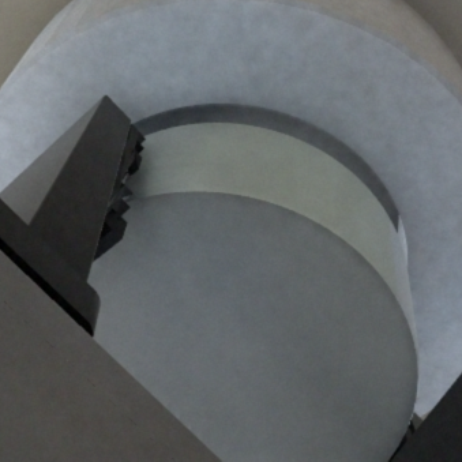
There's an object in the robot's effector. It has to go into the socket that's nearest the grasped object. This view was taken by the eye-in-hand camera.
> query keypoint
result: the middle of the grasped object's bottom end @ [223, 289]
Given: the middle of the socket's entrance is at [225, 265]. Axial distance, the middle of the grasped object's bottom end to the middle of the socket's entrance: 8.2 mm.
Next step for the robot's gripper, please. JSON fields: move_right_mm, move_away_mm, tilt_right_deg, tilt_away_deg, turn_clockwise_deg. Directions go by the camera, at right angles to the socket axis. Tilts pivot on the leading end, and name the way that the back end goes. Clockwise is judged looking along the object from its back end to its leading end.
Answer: {"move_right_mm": -0.1, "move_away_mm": -0.1, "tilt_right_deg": 2, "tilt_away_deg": 4, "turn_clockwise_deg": 0}
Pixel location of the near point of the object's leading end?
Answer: [242, 123]
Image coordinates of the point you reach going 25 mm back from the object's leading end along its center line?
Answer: [209, 367]
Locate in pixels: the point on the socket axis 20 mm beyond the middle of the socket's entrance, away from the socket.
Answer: [218, 327]
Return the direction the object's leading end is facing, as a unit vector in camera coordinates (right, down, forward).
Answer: [0.15, -0.40, 0.90]
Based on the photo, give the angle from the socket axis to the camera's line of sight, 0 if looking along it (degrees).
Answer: 34°
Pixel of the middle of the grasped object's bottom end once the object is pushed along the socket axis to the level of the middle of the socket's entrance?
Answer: [226, 265]
